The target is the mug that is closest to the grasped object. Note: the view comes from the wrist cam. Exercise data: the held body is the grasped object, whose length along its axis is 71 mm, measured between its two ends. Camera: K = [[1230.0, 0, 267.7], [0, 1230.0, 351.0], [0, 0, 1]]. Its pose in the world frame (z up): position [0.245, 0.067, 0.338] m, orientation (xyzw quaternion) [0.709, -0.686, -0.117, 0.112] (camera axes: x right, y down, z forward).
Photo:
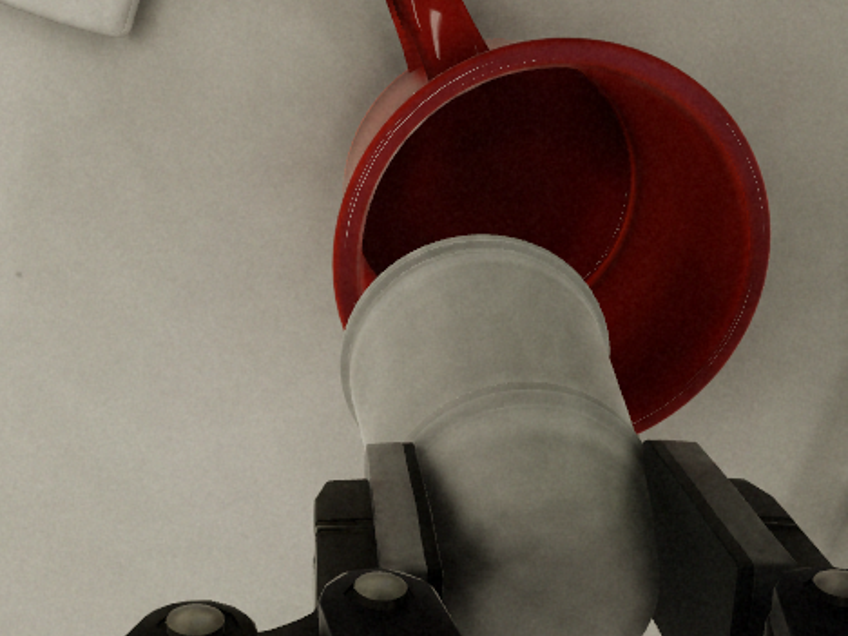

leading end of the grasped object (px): (472, 359)
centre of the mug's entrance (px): (553, 262)
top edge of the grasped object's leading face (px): (482, 233)
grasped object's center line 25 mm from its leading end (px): (495, 428)
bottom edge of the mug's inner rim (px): (539, 444)
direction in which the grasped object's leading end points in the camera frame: [0.01, -0.42, 0.91]
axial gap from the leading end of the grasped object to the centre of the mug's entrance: 51 mm
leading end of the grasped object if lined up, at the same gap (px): (615, 338)
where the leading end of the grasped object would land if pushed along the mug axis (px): (437, 280)

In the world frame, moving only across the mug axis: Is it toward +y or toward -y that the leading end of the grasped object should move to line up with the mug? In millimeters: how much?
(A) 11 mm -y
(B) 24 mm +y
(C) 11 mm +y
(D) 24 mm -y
D

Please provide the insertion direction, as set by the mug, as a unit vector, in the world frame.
[0.00, 0.00, -1.00]

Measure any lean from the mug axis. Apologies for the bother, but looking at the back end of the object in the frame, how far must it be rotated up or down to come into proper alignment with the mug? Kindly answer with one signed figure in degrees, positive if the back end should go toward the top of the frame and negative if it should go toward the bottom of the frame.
+6°

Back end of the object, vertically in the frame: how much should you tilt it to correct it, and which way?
6°, up

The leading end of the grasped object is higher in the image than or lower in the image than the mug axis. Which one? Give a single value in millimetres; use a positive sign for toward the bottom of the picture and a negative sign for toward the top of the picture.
4

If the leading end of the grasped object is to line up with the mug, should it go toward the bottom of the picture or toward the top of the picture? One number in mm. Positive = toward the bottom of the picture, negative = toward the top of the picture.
-4

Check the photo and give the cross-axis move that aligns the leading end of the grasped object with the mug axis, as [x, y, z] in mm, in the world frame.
[4.6, -24.0, 0.0]

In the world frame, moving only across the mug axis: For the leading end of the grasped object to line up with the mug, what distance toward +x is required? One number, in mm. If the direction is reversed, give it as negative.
5

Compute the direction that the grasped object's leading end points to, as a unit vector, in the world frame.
[0.11, 0.01, -0.99]
